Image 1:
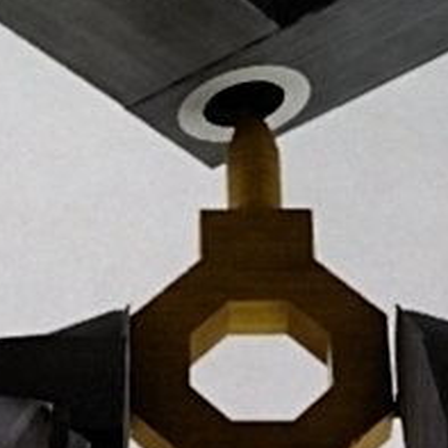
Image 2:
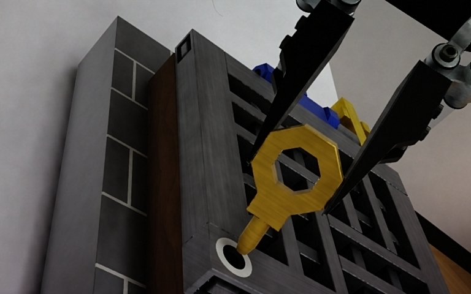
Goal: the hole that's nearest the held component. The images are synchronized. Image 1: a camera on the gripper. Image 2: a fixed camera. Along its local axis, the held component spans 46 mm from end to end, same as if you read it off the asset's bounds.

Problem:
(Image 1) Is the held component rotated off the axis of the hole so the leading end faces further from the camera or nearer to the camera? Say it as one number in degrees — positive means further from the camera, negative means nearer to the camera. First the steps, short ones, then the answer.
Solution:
If it were straight, the held component would be seen about 61° from end-on
It's seen about 50° from end-on
Its back end leans 61 - 50 = 11° nearer to the camera, so its leading end points further from the camera
Answer: 11

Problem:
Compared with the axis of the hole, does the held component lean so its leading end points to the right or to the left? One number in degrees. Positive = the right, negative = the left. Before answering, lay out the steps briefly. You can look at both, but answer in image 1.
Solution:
Leading end at [252, 126]
30 mm back along its center line: [259, 355]
If it were straight, that would be at [321, 372]
The difference has a component of 54.6 px to the left
At about 9.81 px/mm, that's 54.6 / 9.81 = 5.6 mm
Its back end leans asin(5.6 / 30) = 11° that way, so its leading end points to the right
Answer: 11
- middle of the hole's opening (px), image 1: [244, 104]
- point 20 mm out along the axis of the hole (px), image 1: [288, 262]
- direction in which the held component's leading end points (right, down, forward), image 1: [0.00, -0.72, 0.69]
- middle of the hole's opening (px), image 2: [234, 257]
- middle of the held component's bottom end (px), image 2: [240, 252]
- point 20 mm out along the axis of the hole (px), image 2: [276, 220]
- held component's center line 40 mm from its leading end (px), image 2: [310, 149]
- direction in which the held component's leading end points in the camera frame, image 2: [-0.53, 0.81, 0.26]
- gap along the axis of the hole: 3.0 mm
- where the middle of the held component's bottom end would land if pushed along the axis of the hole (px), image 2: [234, 257]
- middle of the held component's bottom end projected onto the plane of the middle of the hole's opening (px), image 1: [245, 103]

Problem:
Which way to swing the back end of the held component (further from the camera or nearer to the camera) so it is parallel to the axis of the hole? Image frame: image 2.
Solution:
nearer

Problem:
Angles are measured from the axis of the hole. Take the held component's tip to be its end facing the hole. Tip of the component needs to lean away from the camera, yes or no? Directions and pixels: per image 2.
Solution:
Yes
